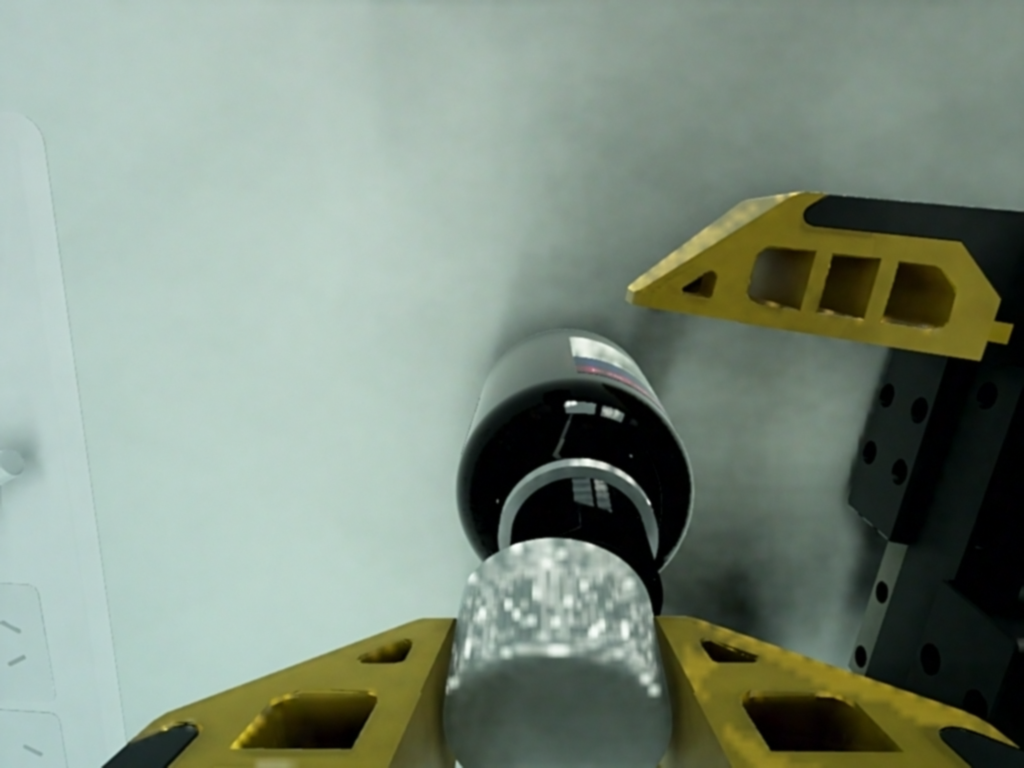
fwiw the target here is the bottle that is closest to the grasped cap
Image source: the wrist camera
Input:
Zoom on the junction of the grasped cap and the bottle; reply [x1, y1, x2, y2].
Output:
[330, 428, 670, 768]
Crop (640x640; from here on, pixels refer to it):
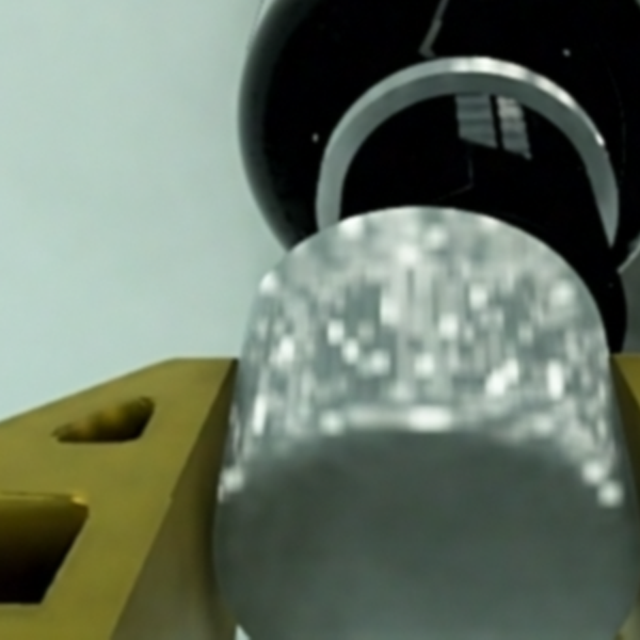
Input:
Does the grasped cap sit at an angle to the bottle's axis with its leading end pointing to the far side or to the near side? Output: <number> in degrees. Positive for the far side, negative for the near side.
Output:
-9
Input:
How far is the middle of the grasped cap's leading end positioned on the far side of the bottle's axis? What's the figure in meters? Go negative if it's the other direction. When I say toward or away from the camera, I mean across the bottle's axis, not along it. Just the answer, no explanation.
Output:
0.0003
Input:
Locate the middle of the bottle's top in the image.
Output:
(477, 320)
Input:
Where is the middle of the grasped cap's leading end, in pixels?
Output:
(422, 353)
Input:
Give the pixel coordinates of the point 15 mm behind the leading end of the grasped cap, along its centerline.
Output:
(425, 519)
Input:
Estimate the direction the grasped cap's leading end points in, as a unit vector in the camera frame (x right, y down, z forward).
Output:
[0.04, -0.41, 0.91]
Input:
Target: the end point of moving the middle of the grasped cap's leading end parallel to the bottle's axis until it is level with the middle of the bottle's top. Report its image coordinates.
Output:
(421, 326)
